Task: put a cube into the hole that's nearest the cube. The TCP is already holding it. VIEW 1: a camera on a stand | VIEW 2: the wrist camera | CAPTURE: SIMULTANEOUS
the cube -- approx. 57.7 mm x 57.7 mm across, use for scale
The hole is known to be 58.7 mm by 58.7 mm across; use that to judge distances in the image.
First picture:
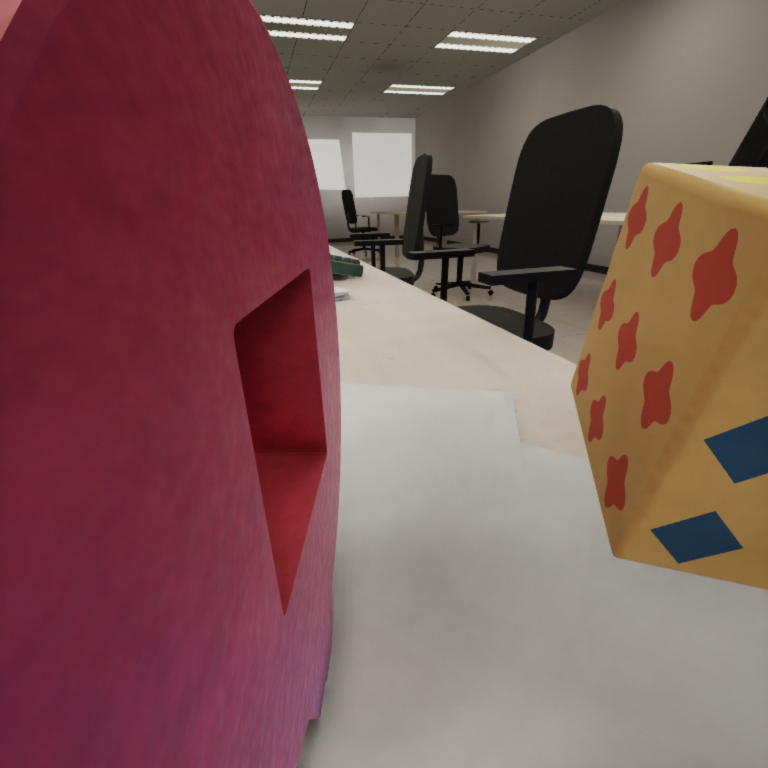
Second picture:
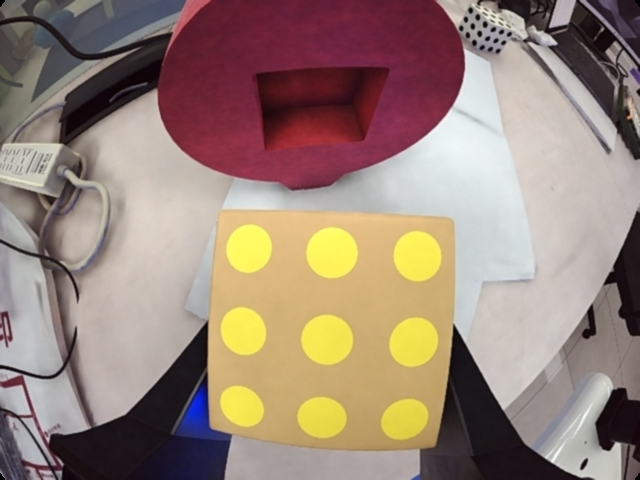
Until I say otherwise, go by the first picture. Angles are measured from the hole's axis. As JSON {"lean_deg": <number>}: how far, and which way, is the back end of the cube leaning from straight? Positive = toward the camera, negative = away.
{"lean_deg": 10}
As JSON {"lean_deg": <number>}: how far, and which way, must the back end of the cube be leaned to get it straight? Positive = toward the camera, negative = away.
{"lean_deg": -10}
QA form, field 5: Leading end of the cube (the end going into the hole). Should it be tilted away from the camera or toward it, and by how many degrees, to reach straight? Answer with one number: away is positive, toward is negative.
-10°
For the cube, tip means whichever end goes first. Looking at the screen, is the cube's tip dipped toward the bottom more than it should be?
No
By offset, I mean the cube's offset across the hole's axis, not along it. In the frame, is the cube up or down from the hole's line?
It's up from the line in the frame.
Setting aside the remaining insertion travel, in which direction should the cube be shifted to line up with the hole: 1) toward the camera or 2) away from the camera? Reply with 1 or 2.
2
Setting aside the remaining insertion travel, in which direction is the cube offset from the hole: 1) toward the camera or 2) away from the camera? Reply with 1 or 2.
1
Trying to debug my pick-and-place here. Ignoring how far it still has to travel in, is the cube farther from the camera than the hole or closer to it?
Closer
